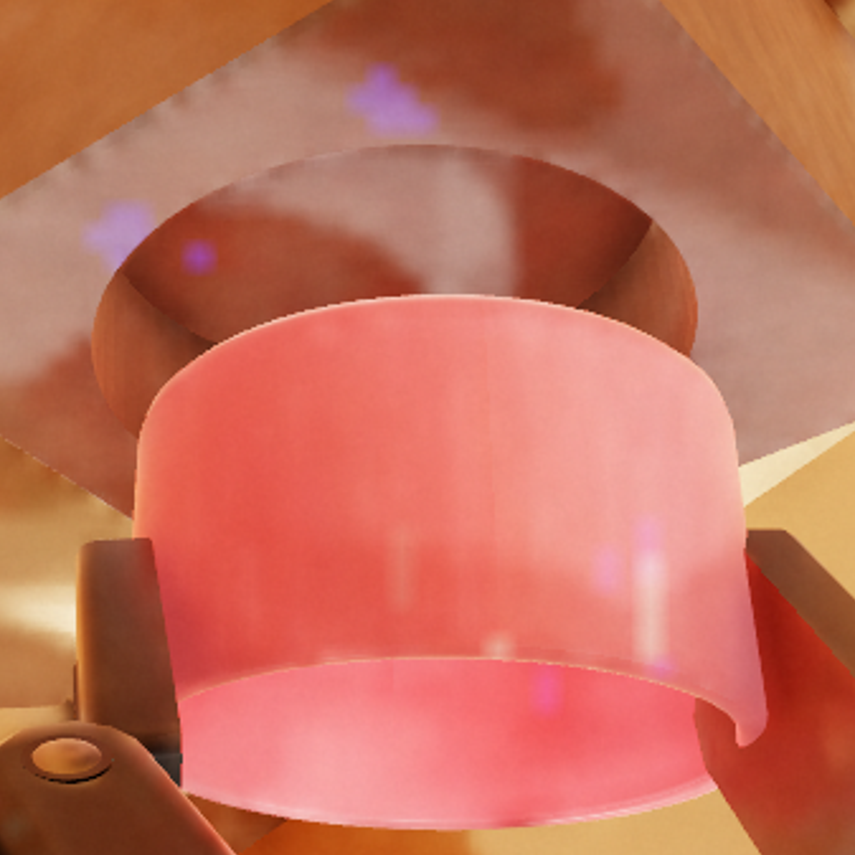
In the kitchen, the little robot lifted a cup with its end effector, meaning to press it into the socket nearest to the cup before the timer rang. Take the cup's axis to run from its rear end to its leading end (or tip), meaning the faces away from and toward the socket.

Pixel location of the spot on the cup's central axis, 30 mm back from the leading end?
[438, 740]
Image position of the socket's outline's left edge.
[95, 376]
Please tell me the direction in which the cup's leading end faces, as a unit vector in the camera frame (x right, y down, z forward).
[0.05, -0.89, 0.46]
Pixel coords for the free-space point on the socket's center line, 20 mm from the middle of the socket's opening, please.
[404, 534]
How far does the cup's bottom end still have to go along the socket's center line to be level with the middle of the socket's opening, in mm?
7 mm
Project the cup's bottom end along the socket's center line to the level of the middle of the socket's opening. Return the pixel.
[422, 362]
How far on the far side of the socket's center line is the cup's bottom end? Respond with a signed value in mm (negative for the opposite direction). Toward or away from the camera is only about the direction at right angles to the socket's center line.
2
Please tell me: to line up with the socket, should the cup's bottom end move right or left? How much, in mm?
left, 3 mm
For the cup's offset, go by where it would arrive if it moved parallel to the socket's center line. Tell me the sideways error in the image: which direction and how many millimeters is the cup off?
Right, 3 mm
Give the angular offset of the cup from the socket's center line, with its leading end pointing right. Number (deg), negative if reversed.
3
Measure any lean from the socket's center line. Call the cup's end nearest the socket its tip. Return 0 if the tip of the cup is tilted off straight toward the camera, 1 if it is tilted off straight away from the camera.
0
